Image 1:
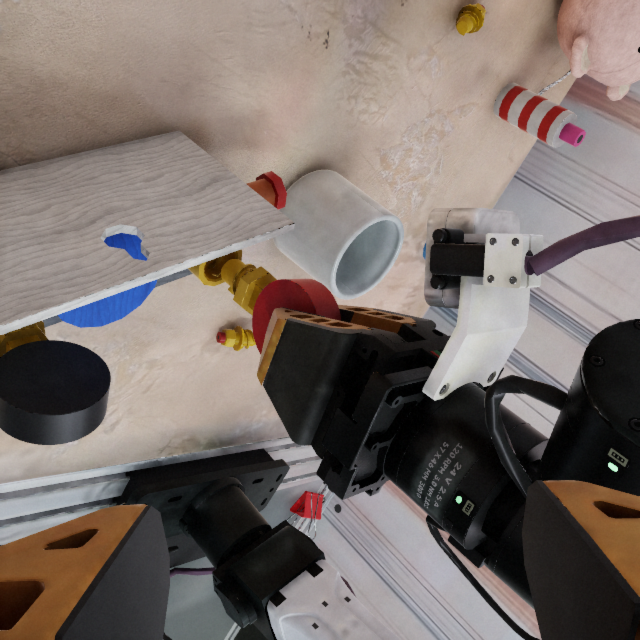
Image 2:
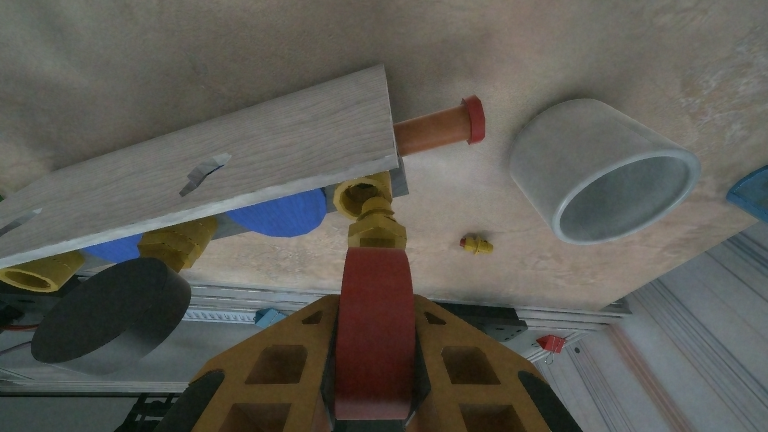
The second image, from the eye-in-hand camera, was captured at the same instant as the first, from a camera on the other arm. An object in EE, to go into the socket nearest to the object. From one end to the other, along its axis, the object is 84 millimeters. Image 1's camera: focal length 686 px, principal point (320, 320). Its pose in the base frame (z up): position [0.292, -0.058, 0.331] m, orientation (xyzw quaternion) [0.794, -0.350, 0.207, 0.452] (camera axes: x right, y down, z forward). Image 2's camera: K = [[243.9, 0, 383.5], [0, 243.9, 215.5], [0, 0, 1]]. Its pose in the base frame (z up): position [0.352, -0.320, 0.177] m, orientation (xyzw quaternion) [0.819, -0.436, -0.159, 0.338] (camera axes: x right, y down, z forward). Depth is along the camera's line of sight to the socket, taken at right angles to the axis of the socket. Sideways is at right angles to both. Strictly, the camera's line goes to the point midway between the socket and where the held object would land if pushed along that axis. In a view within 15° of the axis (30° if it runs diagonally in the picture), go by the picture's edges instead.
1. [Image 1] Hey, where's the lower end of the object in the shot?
(230, 268)
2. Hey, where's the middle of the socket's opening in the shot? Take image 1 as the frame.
(221, 264)
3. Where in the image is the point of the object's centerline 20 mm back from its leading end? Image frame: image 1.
(251, 286)
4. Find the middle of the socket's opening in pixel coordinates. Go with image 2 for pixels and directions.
(362, 201)
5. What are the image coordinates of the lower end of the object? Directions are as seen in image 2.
(376, 207)
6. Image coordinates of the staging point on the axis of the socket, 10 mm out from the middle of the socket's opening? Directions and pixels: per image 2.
(362, 215)
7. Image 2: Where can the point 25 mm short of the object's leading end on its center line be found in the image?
(376, 243)
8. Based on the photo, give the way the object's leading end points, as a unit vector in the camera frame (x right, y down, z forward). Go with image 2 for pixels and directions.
[-0.02, -0.65, 0.76]
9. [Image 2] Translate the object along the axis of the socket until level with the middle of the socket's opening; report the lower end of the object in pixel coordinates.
(376, 205)
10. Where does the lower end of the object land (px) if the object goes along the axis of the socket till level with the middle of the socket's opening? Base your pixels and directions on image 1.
(229, 268)
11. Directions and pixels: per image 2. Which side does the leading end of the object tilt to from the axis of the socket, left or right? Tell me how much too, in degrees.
1° right
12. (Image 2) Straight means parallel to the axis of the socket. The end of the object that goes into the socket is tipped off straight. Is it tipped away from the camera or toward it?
away
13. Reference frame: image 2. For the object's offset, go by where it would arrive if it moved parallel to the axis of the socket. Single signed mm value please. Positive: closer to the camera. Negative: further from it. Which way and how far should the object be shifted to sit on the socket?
2.8
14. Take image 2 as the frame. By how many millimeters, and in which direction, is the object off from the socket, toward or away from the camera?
2.8 mm away from the camera
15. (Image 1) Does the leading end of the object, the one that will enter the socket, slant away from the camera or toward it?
away
